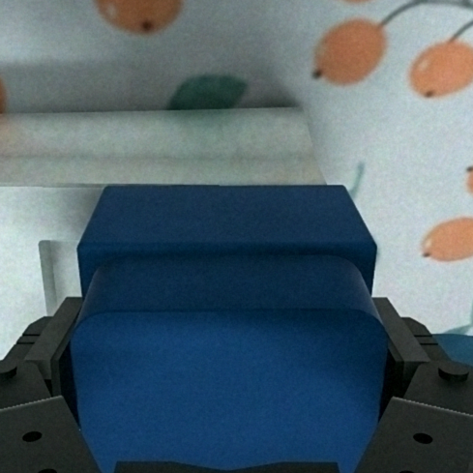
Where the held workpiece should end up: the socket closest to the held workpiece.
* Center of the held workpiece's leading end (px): [224, 289]
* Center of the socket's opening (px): [159, 338]
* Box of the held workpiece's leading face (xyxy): [103, 183, 345, 380]
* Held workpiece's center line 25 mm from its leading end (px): [225, 339]
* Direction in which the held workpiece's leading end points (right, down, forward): [-0.01, -0.43, 0.90]
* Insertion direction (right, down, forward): [-0.01, -0.45, 0.90]
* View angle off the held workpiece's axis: 29 degrees
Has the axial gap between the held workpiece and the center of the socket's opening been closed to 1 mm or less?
Yes
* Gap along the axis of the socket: 1 mm
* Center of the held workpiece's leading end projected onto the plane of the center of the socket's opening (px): [224, 287]
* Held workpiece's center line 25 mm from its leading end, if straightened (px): [226, 341]
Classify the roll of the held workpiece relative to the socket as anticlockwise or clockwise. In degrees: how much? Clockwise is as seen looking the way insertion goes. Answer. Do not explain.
1 degree anticlockwise
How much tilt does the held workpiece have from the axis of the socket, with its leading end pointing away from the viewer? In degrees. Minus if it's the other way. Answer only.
1
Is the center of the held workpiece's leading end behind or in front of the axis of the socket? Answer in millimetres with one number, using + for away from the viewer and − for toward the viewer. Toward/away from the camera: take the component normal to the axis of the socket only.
-19
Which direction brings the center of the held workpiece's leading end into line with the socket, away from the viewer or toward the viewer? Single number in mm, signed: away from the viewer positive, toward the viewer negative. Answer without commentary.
19
